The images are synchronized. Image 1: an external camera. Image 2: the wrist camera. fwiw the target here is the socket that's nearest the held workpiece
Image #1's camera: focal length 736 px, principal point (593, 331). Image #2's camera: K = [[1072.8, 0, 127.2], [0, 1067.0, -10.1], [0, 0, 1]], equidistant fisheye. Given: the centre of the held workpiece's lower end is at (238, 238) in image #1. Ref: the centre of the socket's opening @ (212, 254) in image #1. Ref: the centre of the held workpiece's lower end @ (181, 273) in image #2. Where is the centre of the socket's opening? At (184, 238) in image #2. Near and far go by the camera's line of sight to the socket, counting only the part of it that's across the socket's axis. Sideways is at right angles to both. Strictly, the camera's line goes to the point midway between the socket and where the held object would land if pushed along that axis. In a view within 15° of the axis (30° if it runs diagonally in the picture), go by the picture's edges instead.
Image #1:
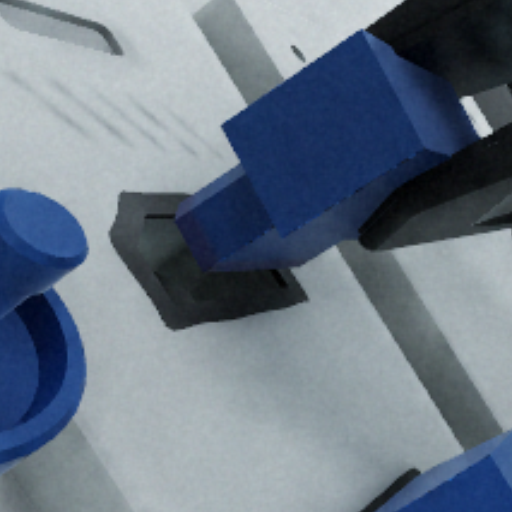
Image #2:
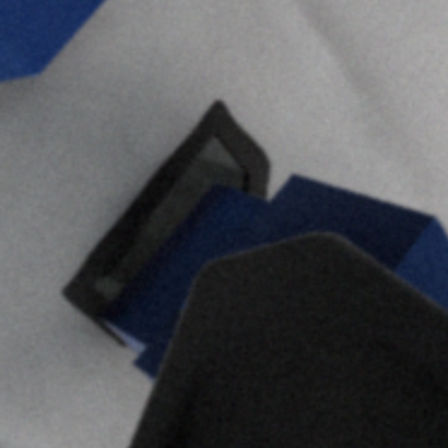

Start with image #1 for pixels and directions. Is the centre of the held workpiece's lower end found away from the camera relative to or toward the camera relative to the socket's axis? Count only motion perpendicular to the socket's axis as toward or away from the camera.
away
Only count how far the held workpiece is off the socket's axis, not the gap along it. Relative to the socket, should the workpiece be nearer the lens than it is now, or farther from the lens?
Nearer
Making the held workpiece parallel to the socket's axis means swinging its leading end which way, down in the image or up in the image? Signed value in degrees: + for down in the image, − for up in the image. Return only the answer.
3
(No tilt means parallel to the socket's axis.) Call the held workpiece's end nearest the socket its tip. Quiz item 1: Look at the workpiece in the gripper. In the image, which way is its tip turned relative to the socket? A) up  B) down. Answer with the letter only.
A
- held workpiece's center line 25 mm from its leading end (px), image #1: (426, 118)
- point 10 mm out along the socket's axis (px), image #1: (283, 203)
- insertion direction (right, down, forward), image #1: [-0.84, 0.50, 0.23]
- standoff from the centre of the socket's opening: 1.7 mm
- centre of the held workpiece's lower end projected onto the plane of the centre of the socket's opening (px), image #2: (170, 268)
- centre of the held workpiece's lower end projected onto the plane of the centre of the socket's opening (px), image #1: (227, 246)
